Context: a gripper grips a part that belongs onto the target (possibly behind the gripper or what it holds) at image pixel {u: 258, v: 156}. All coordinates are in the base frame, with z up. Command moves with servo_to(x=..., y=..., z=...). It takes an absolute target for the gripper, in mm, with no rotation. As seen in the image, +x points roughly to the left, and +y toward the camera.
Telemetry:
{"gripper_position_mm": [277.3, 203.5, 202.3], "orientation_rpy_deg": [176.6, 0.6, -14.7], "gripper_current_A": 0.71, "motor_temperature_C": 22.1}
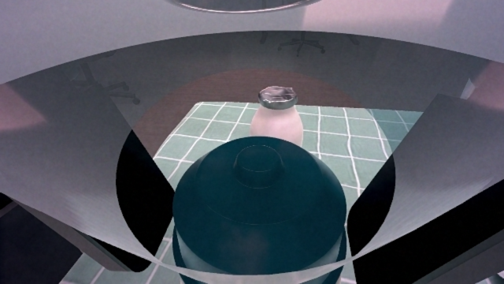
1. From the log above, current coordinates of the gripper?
[277.3, 203.5, 202.3]
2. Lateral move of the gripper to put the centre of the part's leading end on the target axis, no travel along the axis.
servo_to(x=275.7, y=197.3, z=202.3)
